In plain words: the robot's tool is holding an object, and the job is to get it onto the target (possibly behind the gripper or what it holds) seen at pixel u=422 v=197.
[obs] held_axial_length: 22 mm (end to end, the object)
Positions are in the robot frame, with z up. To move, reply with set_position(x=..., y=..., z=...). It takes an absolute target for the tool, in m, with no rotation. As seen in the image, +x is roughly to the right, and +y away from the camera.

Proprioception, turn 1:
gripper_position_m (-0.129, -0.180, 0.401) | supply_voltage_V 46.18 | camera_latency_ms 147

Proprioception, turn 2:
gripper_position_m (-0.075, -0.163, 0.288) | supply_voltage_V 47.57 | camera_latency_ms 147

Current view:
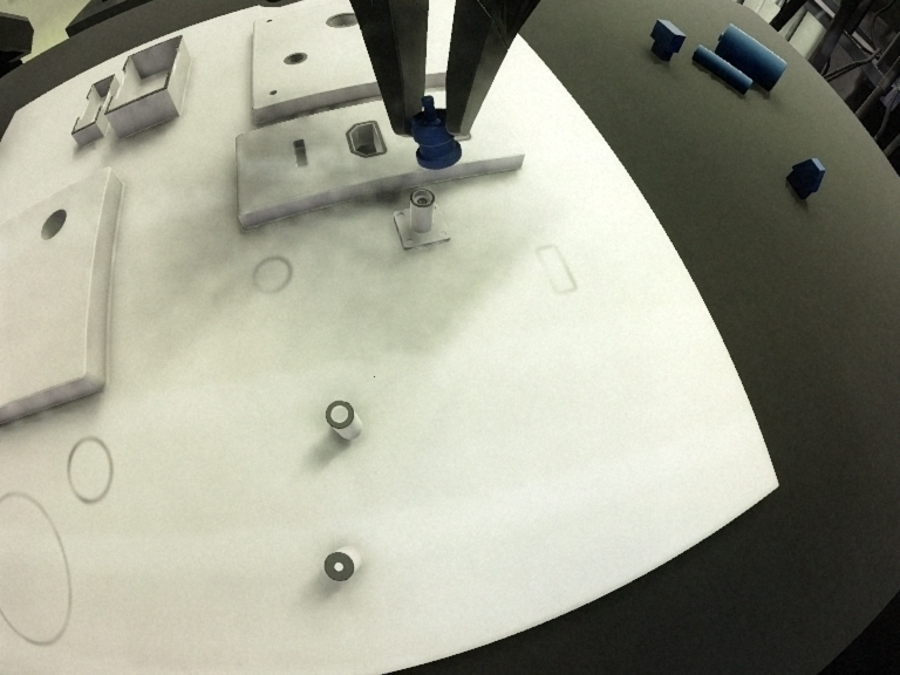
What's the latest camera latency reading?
147 ms

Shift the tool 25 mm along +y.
set_position(x=-0.075, y=-0.138, z=0.288)

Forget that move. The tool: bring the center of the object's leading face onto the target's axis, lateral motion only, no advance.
set_position(x=-0.080, y=-0.167, z=0.288)
